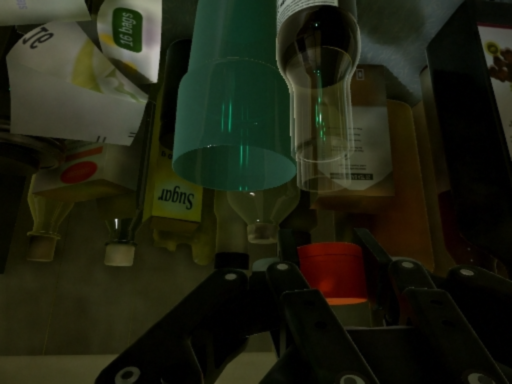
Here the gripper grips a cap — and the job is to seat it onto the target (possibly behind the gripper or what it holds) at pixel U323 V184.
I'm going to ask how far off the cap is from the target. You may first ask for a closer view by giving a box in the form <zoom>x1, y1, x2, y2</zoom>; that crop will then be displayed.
<zoom>240, 150, 440, 350</zoom>
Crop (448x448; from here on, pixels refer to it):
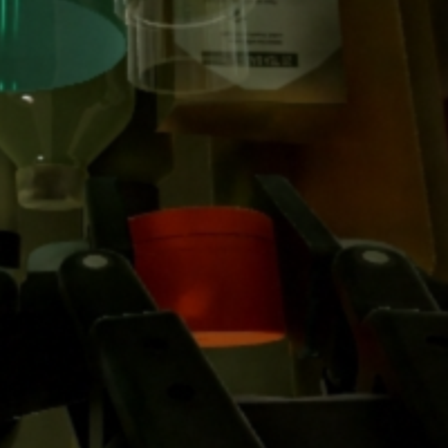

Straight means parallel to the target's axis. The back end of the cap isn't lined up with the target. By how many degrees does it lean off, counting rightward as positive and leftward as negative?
+3°

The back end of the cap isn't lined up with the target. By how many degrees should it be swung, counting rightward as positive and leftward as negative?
-3°

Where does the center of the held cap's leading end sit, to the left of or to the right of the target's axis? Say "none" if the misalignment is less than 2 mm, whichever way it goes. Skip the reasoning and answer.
none

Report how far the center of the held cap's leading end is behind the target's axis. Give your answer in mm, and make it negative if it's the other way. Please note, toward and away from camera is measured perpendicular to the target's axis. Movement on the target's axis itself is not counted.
-0.3

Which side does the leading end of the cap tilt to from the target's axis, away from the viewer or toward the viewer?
away
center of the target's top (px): (187, 76)
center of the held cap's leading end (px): (192, 226)
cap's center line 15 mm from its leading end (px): (199, 300)
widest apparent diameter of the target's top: 120 px
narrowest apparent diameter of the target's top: 39 px
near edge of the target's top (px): (186, 55)
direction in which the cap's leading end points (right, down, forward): [-0.01, -0.92, 0.40]
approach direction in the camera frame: [0.02, -0.95, 0.31]
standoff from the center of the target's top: 32.7 mm
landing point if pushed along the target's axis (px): (185, 76)
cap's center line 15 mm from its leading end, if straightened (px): (195, 301)
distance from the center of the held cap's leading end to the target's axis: 0.5 mm
